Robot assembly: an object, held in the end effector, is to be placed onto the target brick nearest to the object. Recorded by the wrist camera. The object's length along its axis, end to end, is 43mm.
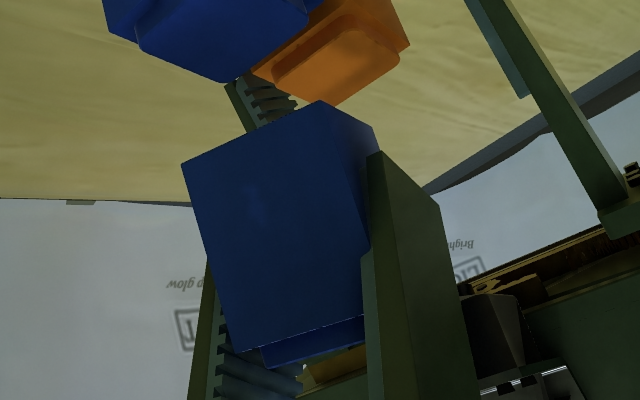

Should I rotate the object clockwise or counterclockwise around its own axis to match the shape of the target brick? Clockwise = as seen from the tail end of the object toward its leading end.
counterclockwise
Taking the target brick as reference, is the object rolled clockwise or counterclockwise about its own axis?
clockwise
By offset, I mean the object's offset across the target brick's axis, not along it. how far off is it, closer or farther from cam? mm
farther, 14.4 mm
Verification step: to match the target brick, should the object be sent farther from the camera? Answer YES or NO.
NO
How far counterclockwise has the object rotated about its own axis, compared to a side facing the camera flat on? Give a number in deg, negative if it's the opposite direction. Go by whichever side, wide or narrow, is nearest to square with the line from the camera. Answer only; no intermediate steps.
22
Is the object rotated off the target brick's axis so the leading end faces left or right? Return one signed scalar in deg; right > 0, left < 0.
0
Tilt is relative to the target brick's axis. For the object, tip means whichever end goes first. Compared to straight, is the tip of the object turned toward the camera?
Yes
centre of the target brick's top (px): (227, 34)
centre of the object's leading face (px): (282, 143)
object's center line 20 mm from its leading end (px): (311, 231)
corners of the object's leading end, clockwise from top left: (179, 163), (320, 98), (372, 126), (255, 175)
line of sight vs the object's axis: 74°
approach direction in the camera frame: [-0.30, -0.89, 0.34]
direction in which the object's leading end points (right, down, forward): [-0.31, -0.94, 0.16]
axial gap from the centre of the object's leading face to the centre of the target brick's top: 20.0 mm
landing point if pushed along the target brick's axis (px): (258, 67)
